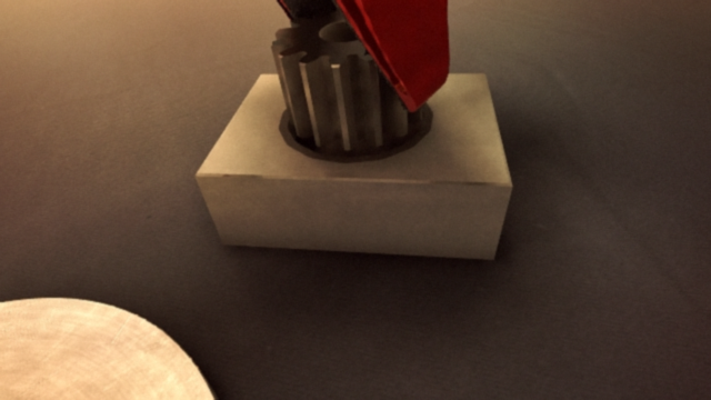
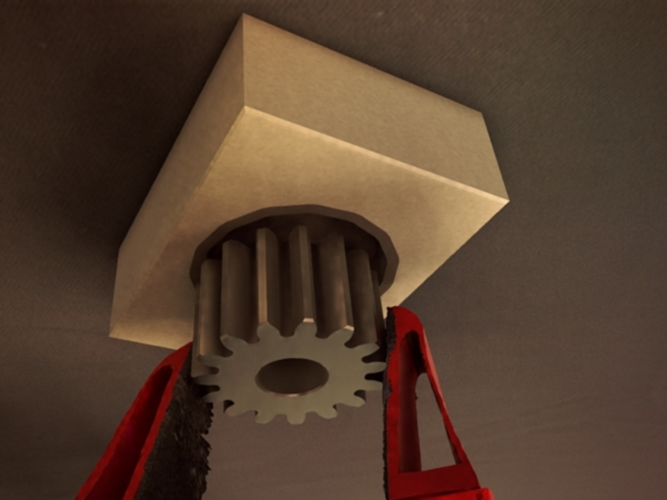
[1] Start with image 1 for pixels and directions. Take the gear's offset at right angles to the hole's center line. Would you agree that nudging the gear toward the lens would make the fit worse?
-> Yes
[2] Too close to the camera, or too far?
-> Too close.
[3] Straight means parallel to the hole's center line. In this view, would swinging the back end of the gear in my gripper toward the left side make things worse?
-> Yes
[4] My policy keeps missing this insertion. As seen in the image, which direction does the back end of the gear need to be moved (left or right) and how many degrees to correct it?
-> Right, 2.6 degrees
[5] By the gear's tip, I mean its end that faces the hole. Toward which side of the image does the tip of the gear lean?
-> Right
